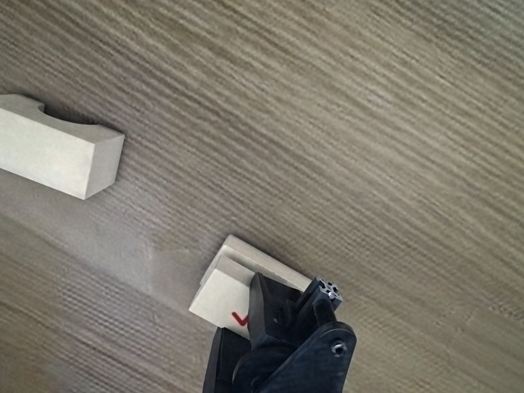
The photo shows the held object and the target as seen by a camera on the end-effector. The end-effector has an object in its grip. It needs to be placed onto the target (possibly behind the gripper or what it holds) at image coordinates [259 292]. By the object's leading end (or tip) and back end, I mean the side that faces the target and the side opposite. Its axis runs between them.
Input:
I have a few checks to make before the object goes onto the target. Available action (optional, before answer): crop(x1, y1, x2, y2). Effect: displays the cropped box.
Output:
crop(130, 150, 360, 380)
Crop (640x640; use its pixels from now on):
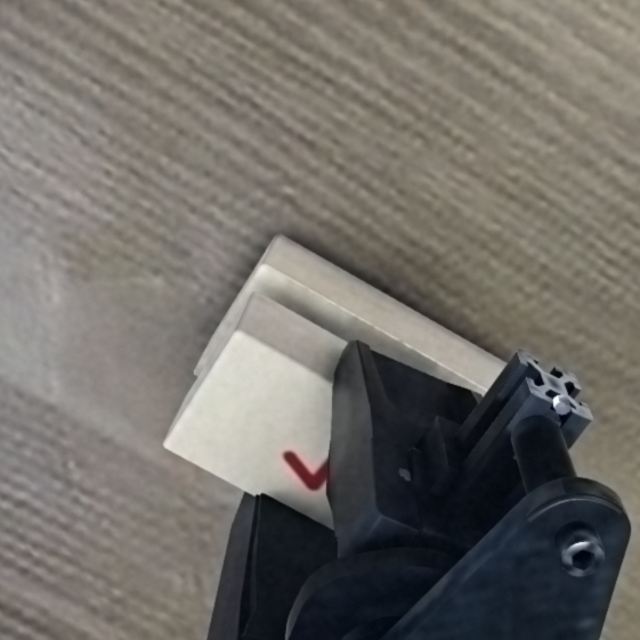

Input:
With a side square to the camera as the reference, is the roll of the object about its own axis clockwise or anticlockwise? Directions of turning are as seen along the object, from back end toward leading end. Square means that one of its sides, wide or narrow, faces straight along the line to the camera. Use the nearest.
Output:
clockwise

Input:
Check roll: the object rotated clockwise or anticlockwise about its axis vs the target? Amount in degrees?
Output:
clockwise, 0.4 deg

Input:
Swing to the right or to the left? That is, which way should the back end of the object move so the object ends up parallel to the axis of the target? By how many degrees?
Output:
left, 0.9 deg

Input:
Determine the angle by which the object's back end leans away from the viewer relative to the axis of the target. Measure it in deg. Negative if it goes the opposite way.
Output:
+0.8

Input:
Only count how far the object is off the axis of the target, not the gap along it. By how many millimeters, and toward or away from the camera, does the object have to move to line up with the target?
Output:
2.9 mm toward the camera.

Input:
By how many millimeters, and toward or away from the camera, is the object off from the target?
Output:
2.9 mm away from the camera.

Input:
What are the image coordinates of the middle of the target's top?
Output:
(360, 396)

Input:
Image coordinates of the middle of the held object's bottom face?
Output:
(353, 420)

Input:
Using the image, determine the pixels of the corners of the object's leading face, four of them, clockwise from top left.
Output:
(253, 287), (528, 442), (447, 544), (183, 399)

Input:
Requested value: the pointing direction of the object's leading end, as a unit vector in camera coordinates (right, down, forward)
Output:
[0.11, -0.33, 0.94]

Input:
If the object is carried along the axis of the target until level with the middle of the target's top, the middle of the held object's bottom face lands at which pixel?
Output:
(356, 408)
